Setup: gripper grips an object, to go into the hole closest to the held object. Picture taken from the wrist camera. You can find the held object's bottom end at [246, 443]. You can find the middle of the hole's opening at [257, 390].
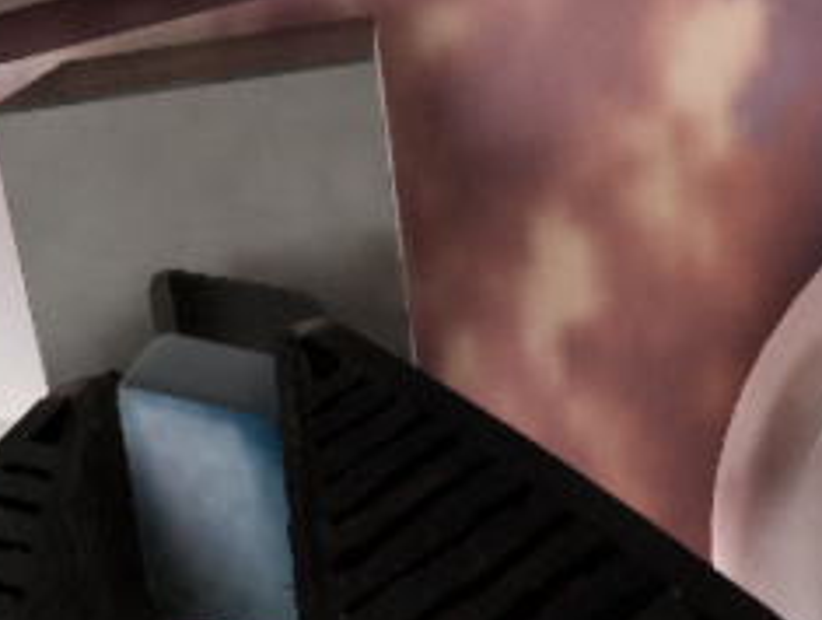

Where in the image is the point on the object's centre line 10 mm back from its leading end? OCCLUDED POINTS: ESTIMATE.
[228, 488]

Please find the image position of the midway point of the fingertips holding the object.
[211, 373]

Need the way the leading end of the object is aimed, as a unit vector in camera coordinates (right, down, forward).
[0.15, -0.20, 0.97]

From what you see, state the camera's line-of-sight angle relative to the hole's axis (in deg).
24 deg

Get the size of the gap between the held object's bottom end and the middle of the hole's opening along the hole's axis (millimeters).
10.9 mm

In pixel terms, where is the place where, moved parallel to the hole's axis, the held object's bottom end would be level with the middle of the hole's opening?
[257, 390]

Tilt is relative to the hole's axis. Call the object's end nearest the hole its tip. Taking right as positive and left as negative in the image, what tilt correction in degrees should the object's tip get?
-3°

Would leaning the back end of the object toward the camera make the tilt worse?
Yes

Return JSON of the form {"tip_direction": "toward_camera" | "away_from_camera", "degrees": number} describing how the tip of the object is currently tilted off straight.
{"tip_direction": "away_from_camera", "degrees": 6}

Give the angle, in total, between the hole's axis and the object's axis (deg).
7 deg
